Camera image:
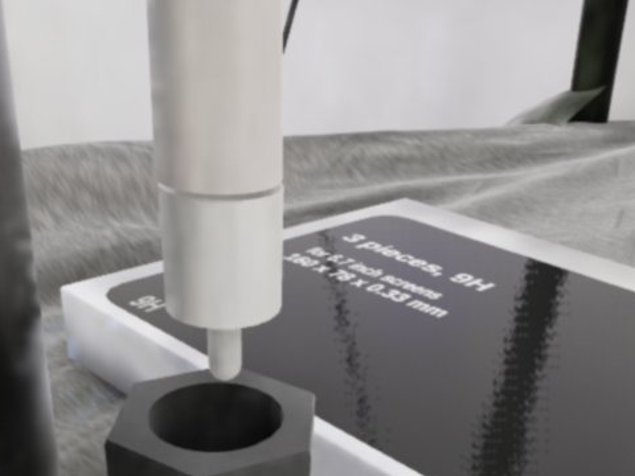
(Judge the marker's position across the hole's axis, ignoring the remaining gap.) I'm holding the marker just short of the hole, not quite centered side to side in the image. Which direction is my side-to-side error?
Rightward.
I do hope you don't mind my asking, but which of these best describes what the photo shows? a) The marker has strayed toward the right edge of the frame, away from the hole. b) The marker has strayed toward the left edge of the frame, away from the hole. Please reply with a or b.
a
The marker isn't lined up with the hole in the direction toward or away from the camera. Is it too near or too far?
Too far
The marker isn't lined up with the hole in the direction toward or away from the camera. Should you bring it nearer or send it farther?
Nearer
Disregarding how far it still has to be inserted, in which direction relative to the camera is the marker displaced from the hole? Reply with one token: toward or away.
away
